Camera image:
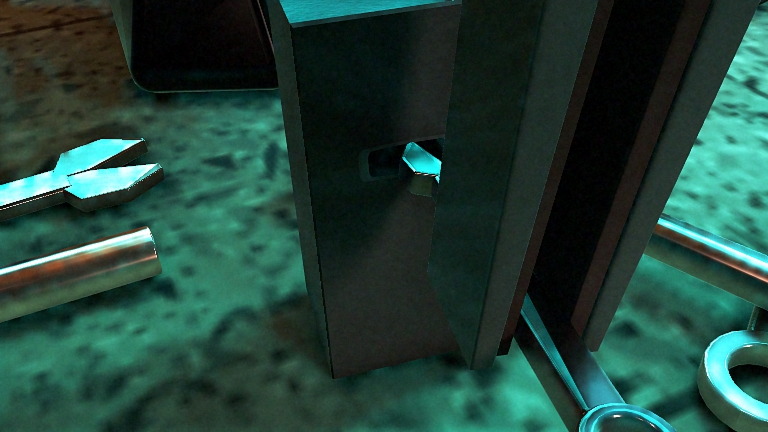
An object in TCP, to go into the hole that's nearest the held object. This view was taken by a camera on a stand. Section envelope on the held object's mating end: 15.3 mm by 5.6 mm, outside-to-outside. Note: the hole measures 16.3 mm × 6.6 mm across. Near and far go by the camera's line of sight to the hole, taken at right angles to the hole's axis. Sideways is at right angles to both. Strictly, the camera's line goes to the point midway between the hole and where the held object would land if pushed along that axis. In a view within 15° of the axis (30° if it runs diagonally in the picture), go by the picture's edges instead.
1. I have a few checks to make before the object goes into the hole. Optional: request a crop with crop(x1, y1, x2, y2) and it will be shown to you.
crop(320, 20, 550, 250)
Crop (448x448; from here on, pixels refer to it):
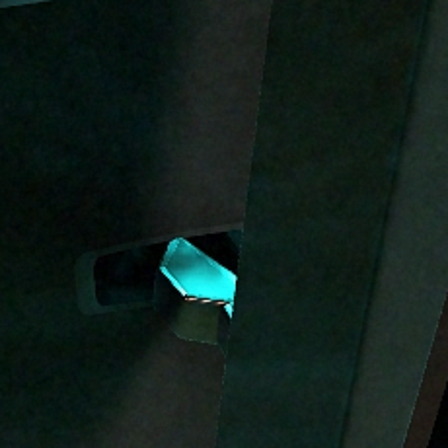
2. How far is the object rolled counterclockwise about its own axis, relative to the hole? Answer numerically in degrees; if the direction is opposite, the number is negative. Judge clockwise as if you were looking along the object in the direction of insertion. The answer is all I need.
-7
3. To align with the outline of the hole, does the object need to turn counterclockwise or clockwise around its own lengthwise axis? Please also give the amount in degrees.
Counterclockwise, 7°
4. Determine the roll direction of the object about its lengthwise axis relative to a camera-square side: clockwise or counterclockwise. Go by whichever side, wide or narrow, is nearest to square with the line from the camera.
Clockwise
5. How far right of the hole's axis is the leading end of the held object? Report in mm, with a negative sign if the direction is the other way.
4
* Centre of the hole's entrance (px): (173, 268)
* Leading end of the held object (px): (212, 254)
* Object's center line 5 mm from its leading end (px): (228, 279)
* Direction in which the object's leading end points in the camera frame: [-0.26, -0.56, 0.78]
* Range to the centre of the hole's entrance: 14.4 cm
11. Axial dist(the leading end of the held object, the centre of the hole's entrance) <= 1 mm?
Yes
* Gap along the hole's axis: 1 mm
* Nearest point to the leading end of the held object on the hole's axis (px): (175, 271)
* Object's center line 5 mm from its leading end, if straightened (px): (228, 280)
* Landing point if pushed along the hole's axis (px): (210, 251)
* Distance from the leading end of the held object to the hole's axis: 4 mm
